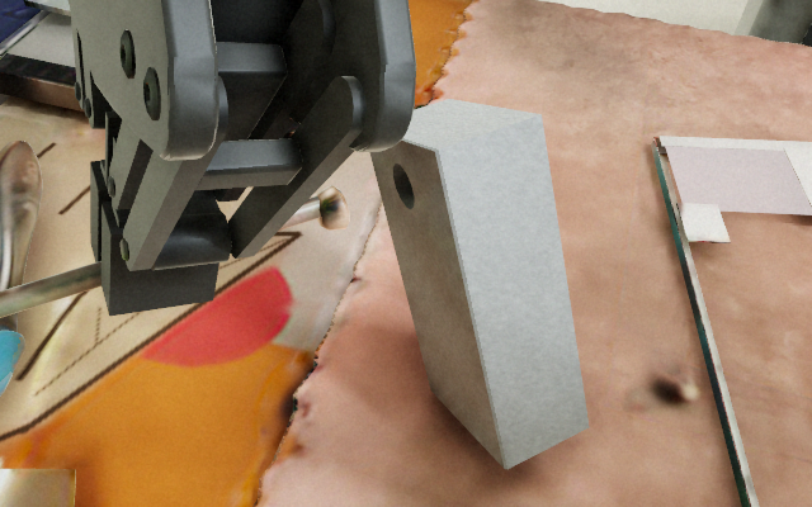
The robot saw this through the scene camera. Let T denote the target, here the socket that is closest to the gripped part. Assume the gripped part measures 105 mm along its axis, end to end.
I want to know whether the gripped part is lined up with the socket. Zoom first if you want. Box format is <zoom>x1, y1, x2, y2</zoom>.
<zoom>250, 50, 480, 280</zoom>
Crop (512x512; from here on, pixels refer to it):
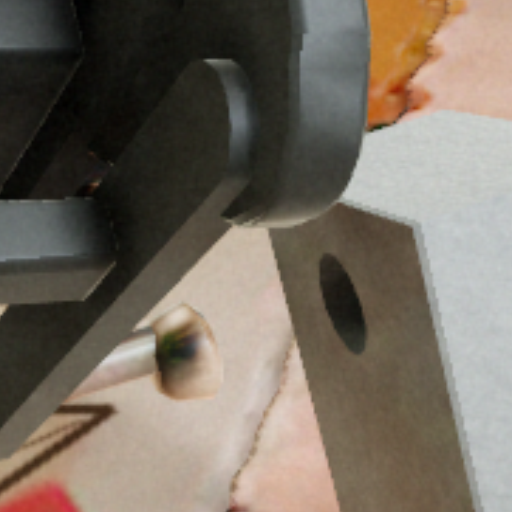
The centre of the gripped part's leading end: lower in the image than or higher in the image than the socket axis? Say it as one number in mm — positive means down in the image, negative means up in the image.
-0.5
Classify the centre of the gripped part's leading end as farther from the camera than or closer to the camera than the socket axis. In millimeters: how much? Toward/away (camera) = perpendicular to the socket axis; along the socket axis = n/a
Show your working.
Leading end at [208, 346], socket at [342, 304]
Gap along the axis ≈ 16.4 mm
Pushed straight in, it lands at [368, 289]
Its miss has a component of 29.8 px closer to the camera
Scale that way ≈ 3.36 px/mm
Offset = 29.8 / 3.36 = 8.9 mm
So: 8.9 mm closer
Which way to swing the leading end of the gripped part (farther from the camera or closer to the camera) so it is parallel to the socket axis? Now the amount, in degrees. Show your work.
If it were straight, the gripped part would be seen about 77° from end-on
It's seen about 75° from end-on
Its back end leans 77 - 75 = 2° closer to the camera, so its leading end points farther from the camera
So: 2° closer
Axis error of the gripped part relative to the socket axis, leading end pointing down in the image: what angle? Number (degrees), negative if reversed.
2
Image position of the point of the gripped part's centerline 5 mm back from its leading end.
[157, 362]
